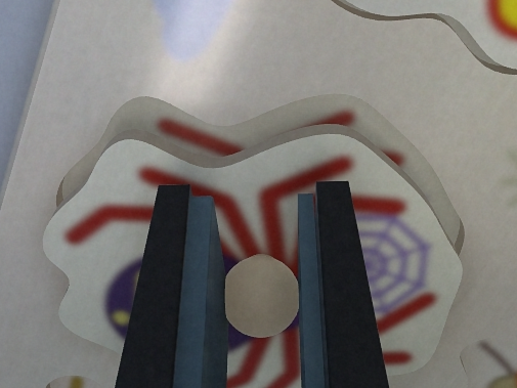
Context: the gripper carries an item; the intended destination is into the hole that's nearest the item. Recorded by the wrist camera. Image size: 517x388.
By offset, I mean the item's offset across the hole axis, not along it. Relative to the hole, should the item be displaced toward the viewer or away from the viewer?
Toward the viewer
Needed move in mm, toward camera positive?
3.4 mm
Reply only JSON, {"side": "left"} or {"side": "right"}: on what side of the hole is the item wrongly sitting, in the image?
{"side": "left"}
